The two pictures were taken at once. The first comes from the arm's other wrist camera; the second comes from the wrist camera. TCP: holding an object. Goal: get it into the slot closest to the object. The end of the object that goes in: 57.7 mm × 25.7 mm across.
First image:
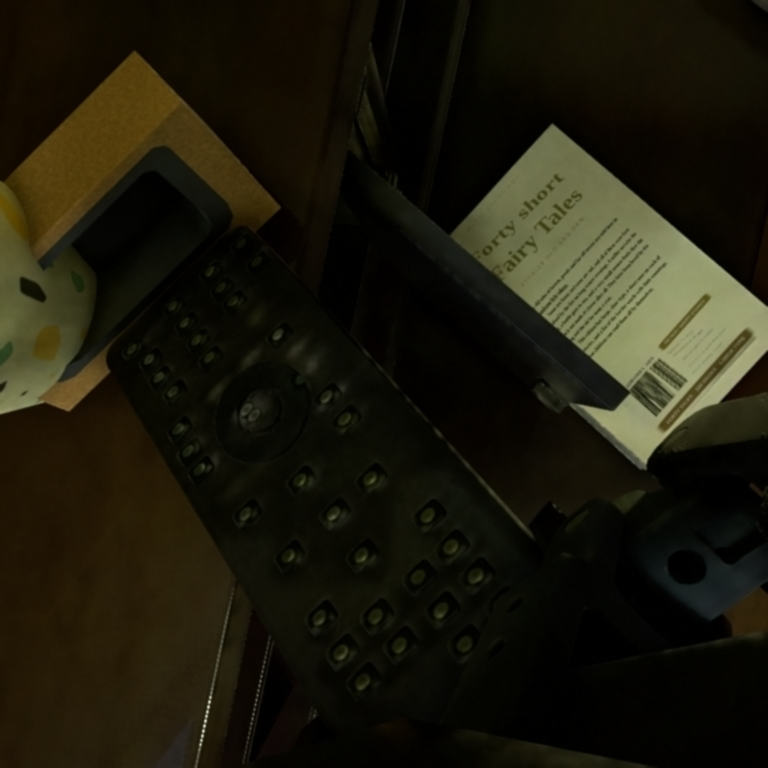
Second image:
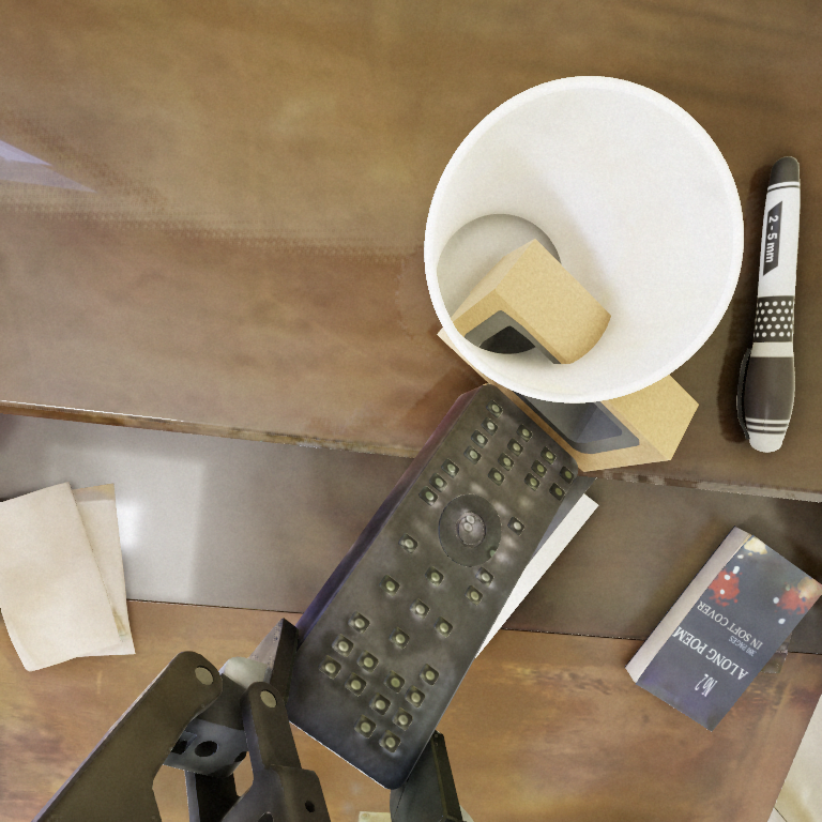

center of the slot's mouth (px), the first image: (107, 275)
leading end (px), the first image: (193, 303)
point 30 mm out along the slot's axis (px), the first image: (150, 342)
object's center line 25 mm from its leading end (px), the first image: (232, 355)
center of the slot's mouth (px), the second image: (546, 389)
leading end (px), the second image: (521, 426)
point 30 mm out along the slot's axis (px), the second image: (509, 445)
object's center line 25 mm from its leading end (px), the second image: (492, 471)
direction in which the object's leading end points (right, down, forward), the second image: [0.56, -0.74, 0.38]
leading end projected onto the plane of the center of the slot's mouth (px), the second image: (528, 415)
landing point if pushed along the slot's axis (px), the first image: (183, 290)

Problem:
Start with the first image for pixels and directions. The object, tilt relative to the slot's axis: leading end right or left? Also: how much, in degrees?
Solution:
1.2° left

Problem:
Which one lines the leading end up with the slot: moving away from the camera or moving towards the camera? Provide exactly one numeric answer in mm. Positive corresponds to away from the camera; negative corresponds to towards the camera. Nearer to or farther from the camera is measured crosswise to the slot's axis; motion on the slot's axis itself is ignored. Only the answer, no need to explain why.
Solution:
-20

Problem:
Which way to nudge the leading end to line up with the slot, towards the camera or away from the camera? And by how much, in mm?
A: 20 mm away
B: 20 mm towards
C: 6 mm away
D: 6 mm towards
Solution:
B

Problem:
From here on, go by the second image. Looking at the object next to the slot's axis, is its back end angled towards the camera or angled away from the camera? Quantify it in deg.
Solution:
0.7° away

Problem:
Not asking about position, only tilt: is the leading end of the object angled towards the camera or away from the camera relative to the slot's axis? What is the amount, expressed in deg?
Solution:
0.7° towards
